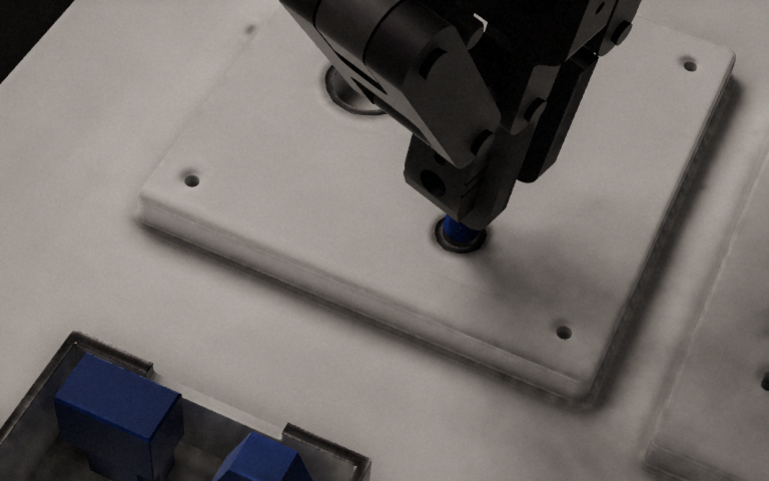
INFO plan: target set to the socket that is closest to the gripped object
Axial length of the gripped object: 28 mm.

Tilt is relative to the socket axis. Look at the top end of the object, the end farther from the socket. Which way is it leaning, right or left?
Right
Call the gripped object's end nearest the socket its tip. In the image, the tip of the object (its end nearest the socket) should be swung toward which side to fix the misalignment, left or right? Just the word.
right
